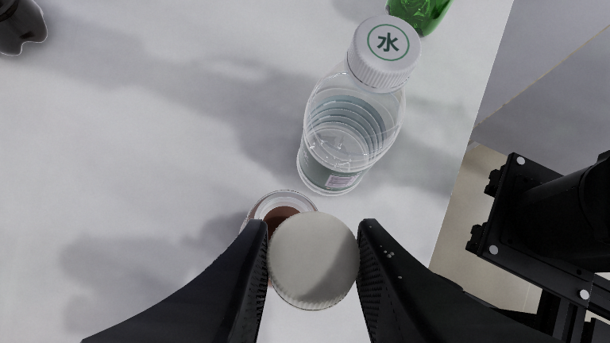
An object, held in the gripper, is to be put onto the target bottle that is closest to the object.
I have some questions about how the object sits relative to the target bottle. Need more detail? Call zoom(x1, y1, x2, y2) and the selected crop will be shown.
zoom(190, 83, 450, 343)
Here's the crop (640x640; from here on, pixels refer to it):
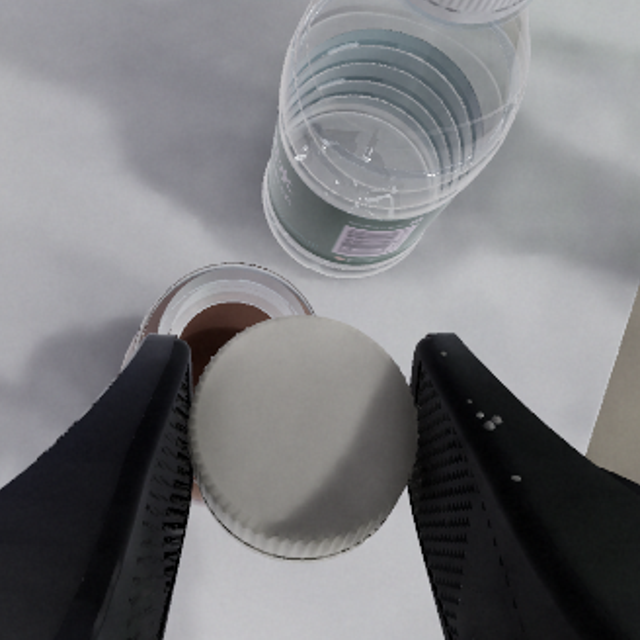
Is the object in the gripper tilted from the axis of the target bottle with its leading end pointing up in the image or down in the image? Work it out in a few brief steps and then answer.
Leading end at (299, 449)
10 mm back along its center line: (302, 431)
If it were straight, that would be at (306, 447)
The difference has a component of 16.7 px up in the image
At about 7.49 px/mm, that's 16.7 / 7.49 = 2.2 mm
Its top leans asin(2.2 / 10) = 13° that way, so its leading end points down in the image
=> down
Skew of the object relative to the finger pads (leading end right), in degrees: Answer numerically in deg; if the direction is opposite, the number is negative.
0
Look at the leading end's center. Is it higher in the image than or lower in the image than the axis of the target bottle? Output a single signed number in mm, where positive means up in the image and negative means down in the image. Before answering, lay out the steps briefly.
Leading end at (299, 449), target bottle at (234, 343)
Gap along the axis ≈ 7.5 mm
Pushed straight on, it lands at (295, 451)
Its miss has a component of 107.6 px down in the image
Scale that way ≈ 6.38 px/mm
Offset = 107.6 / 6.38 = 16.9 mm
=> -16.9
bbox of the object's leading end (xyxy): [193, 349, 405, 563]
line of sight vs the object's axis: 15 degrees
